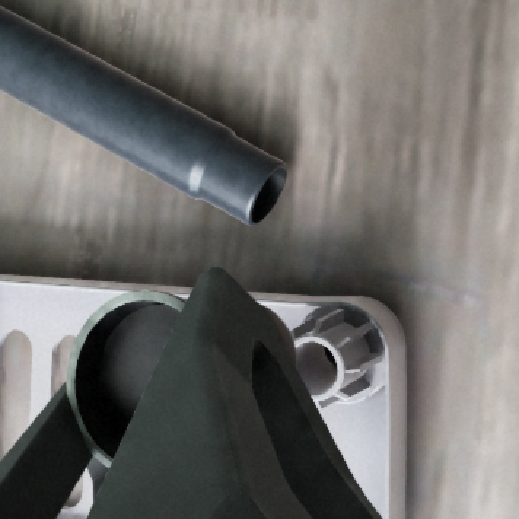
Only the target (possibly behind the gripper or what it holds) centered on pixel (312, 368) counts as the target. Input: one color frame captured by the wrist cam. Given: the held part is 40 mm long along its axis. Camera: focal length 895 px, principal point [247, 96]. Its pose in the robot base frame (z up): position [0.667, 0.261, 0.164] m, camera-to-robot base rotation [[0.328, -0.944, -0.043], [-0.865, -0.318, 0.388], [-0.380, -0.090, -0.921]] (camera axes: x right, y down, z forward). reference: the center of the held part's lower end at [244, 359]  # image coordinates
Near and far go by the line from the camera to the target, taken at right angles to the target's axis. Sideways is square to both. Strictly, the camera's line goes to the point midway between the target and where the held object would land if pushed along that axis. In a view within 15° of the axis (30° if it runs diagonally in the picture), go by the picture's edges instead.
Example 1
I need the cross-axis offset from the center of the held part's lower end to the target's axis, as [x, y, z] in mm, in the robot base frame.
[-5.0, -6.0, 0.0]

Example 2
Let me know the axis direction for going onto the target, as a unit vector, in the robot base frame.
[0.00, 0.00, -1.00]

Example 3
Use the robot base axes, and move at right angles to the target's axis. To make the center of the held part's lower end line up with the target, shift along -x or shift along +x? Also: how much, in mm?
5.0 mm -x

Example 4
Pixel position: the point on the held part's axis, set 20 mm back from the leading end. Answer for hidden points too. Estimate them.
[199, 370]

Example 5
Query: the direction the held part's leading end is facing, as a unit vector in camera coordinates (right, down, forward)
[0.38, 0.18, 0.91]

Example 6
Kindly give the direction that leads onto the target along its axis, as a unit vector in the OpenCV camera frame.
[0.38, 0.09, 0.92]

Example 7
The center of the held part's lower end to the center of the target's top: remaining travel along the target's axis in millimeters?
29.5 mm

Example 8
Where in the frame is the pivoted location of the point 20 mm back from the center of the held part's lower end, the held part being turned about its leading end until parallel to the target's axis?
[200, 380]

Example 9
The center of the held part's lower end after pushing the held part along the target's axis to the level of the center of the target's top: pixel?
[295, 335]

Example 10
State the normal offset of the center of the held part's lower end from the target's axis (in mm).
7.8
